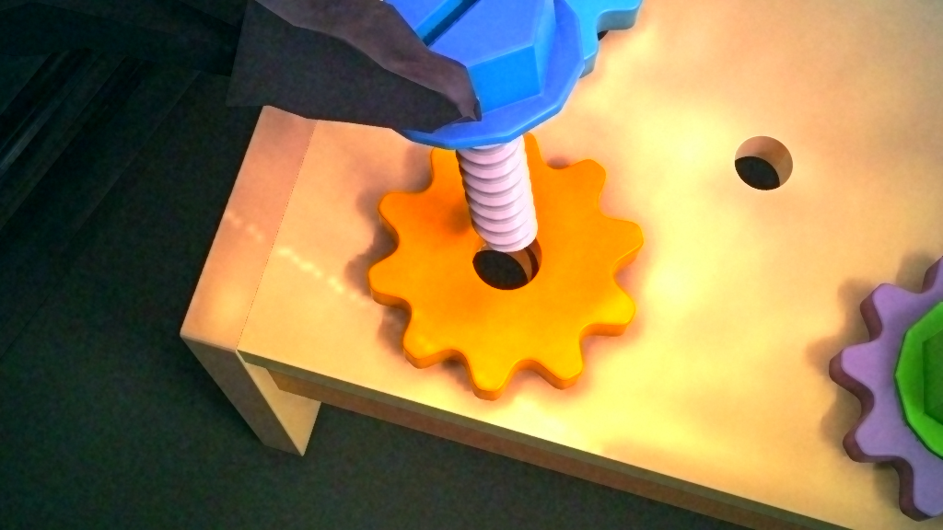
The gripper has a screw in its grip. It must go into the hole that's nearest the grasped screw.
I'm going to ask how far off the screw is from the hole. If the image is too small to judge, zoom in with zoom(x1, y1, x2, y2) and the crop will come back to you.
zoom(380, 40, 650, 310)
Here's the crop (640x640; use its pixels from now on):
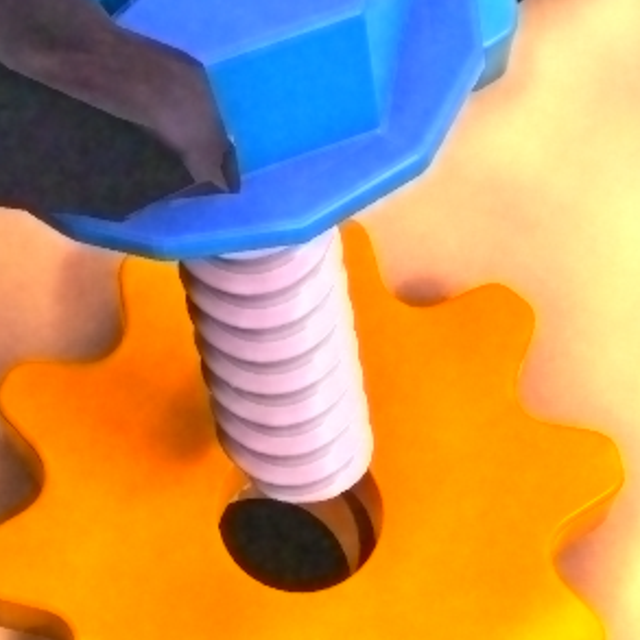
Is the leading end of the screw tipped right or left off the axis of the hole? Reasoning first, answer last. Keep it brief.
Leading end at (304, 450)
30 mm back along its center line: (258, 209)
If it were straight, that would be at (321, 311)
The difference has a component of 76.0 px left
At about 14.59 px/mm, that's 76.0 / 14.59 = 5.2 mm
Its tail end leans asin(5.2 / 30) = 10° that way, so its leading end points right
Final answer: right
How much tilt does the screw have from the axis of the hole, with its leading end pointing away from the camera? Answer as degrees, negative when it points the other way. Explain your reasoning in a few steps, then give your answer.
Leading end at (304, 450)
30 mm back along its center line: (258, 209)
If it were straight, that would be at (321, 311)
The difference has a component of 100.8 px away from the camera
At about 13.53 px/mm, that's 100.8 / 13.53 = 7.5 mm
Its tail end leans asin(7.5 / 30) = 14° that way, so its leading end points towards the camera
Final answer: -14
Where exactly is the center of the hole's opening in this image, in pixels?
(299, 512)
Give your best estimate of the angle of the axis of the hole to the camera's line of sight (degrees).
17
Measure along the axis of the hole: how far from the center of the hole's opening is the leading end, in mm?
16.1 mm
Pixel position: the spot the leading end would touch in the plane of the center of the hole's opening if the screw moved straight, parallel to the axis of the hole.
(296, 512)
